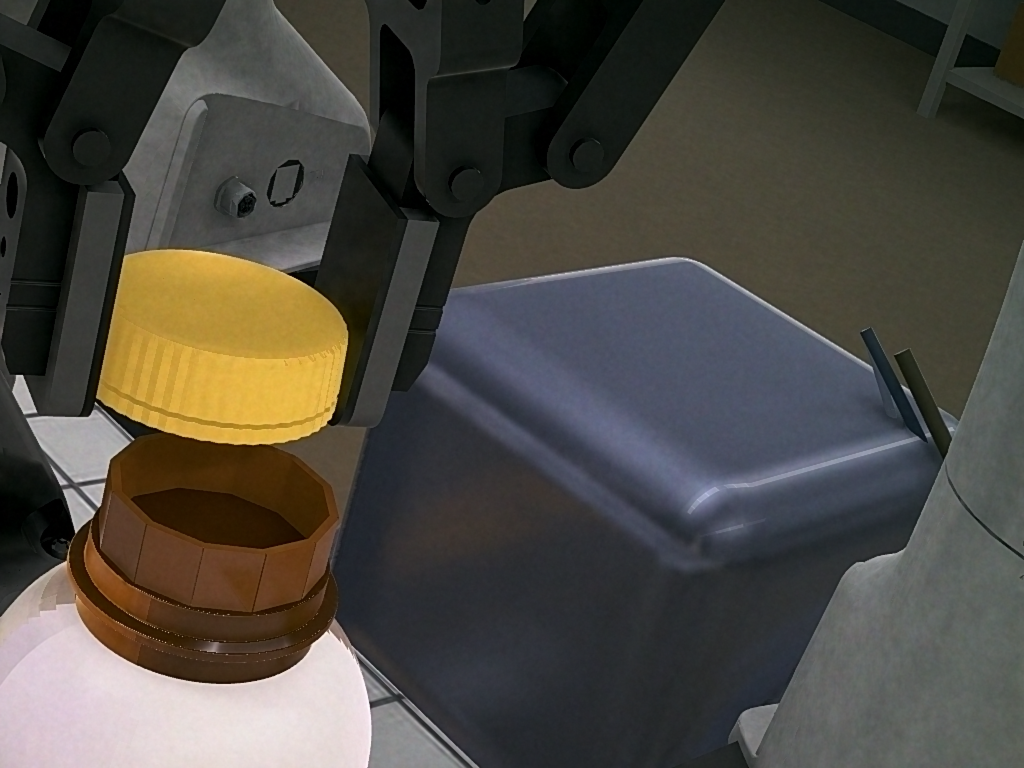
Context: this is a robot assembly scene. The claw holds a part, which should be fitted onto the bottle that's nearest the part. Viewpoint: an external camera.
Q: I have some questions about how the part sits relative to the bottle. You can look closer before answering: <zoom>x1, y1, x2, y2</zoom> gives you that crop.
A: <zoom>0, 170, 430, 600</zoom>
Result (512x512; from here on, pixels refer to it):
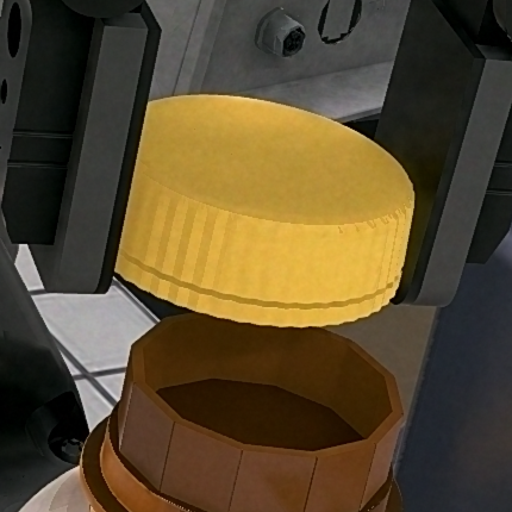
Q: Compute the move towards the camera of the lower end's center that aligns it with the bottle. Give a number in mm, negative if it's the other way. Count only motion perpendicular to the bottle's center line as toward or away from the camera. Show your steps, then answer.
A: Lower end at (244, 252), bottle at (268, 379)
Gap along the axis ≈ 8.8 mm
Pushed straight on, it lands at (230, 312)
Its miss has a component of 57.4 px further from the camera
Scale that way ≈ 3.93 px/mm
Offset = 57.4 / 3.93 = 14.6 mm
=> 14.6
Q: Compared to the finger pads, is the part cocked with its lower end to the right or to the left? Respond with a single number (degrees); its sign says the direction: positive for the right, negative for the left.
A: 0
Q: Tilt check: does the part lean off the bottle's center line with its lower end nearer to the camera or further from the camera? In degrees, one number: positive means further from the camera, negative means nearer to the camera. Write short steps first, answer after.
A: If it were straight, the part would be seen about 63° from end-on
It's seen about 65° from end-on
Its rear end leans 65 - 63 = 2° further from the camera, so its lower end points nearer to the camera
=> -2
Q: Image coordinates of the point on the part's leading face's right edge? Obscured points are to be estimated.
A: (398, 286)
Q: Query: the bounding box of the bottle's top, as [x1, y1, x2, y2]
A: [131, 308, 402, 456]
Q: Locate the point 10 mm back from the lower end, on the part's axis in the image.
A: (259, 181)
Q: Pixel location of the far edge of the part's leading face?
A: (259, 191)
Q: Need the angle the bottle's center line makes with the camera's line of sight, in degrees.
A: 60°
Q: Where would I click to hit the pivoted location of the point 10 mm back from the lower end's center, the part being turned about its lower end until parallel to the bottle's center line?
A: (259, 182)
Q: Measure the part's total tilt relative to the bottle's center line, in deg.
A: 2°
